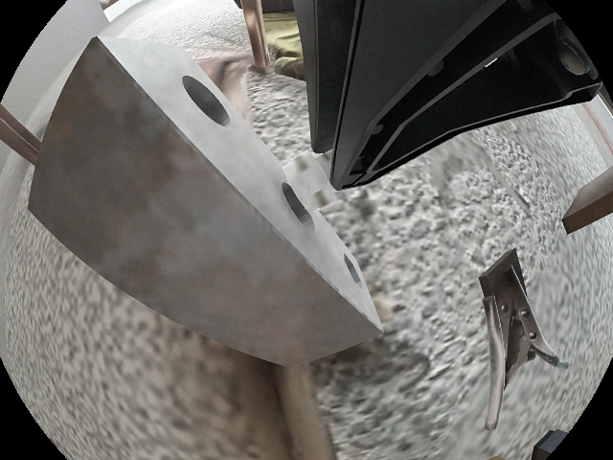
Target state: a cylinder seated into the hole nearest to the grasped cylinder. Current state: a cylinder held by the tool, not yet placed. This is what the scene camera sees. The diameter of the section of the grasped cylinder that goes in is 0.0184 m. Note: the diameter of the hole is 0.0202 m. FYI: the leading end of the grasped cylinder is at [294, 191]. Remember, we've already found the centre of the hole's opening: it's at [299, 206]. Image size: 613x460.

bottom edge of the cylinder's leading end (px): [308, 214]
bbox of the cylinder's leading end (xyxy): [281, 168, 308, 214]
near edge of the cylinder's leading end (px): [292, 191]
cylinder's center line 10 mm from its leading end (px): [322, 175]
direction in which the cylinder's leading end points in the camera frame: [-0.86, 0.49, 0.11]
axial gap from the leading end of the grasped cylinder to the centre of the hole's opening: 2.8 mm
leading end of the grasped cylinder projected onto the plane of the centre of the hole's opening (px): [287, 195]
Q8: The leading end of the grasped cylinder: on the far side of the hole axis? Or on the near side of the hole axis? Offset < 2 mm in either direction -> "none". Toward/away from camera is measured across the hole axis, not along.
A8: near side
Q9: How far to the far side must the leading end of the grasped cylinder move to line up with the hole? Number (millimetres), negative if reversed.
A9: 5.2
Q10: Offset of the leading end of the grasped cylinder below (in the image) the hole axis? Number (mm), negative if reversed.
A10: -5.2
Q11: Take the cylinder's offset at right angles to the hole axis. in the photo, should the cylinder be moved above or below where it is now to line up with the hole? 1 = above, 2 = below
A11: 2
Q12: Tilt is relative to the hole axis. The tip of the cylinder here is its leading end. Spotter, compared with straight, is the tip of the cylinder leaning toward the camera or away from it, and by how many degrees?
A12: Toward the camera, 8°
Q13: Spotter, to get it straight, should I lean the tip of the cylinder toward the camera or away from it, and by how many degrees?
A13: Away from the camera, 8°
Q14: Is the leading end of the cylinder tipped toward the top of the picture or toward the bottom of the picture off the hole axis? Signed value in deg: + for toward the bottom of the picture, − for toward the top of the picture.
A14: -2
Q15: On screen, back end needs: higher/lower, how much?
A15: Higher, 2°
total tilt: 8°
